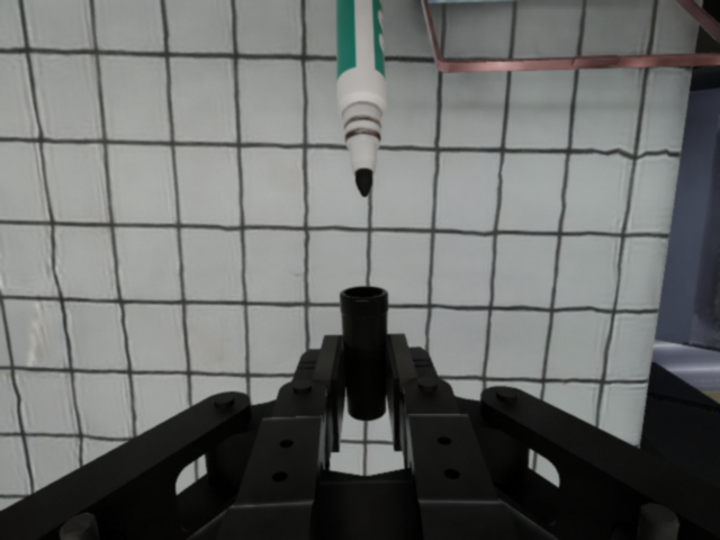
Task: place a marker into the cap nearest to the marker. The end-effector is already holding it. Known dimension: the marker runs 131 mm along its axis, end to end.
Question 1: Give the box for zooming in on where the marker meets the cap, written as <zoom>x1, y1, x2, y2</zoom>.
<zoom>200, 110, 510, 420</zoom>
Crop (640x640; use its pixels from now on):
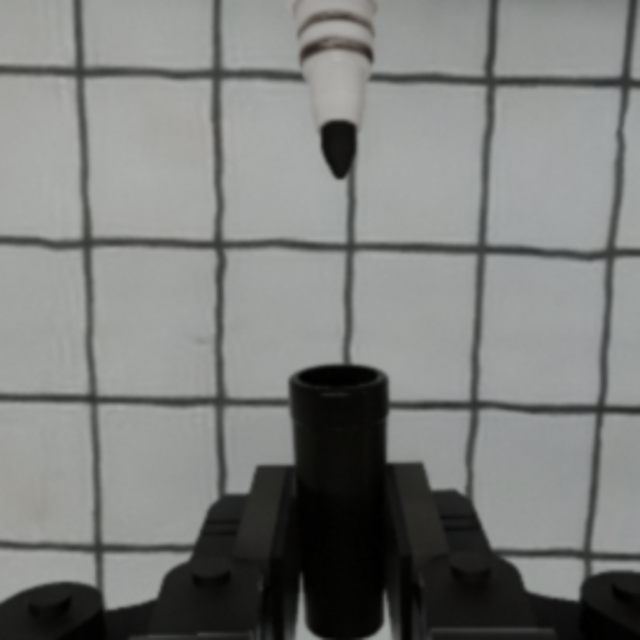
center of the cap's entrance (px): [338, 375]
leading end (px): [340, 177]
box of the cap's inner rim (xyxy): [298, 365, 378, 387]
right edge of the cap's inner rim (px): [378, 375]
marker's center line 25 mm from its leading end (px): [335, 32]
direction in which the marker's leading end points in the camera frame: [0.02, 0.95, -0.30]
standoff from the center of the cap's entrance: 31.6 mm
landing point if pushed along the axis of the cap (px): [344, 384]
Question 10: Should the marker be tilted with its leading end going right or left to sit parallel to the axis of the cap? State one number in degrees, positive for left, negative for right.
0.3
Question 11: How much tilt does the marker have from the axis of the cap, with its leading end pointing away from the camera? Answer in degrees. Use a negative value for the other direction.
-30.2
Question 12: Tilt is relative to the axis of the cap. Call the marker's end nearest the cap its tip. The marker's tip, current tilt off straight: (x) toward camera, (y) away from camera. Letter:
x
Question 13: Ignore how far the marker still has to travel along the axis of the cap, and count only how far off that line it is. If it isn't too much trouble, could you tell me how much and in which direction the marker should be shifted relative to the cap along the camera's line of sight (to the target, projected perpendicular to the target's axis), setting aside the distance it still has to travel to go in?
4.7 mm away from the camera
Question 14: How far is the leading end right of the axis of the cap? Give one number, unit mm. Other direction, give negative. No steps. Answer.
1.0
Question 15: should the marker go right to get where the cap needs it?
no
